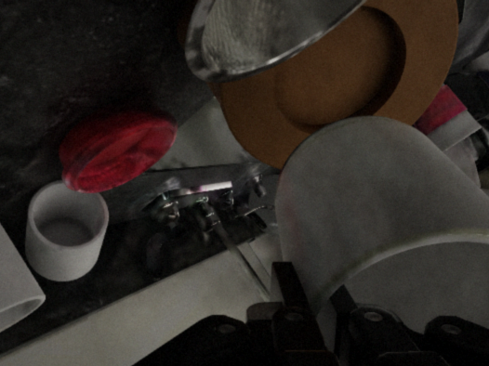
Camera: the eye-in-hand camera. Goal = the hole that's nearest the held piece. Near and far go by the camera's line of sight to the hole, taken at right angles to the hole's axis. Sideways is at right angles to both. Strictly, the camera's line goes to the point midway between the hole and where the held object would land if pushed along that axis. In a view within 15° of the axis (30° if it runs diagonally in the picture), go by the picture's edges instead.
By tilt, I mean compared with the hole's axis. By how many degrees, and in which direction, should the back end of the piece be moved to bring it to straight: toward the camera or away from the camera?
12.7°, away from the camera
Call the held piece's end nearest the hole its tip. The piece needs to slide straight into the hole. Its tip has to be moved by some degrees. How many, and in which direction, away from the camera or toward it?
12.7 degrees, toward the camera.
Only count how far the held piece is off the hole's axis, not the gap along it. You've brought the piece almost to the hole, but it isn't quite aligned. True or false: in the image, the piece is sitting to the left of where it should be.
True
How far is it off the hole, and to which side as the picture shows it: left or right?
25.3 mm to the left
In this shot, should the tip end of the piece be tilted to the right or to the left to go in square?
It should be tilted to the left.
